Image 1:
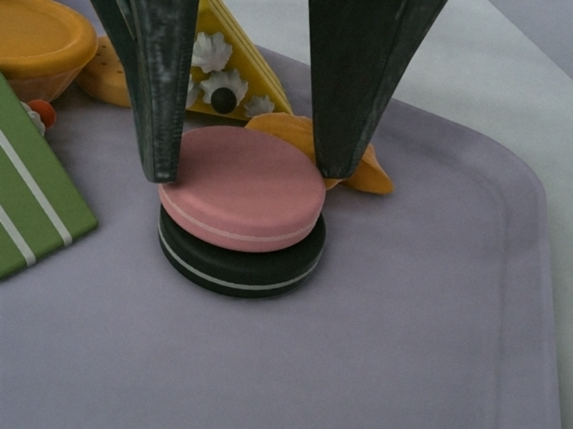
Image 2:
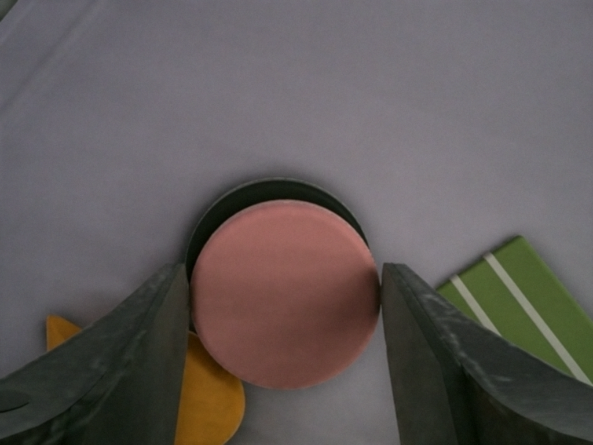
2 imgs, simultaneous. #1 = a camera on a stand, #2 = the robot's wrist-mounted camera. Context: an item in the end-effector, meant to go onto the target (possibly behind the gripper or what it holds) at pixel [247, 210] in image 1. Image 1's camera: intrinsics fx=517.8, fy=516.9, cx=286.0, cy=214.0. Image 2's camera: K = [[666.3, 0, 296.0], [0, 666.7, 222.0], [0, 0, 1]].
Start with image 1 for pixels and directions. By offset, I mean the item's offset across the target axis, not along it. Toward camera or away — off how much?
2 mm away from the camera.
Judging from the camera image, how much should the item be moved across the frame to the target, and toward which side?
3 mm toward the right
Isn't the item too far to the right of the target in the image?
No
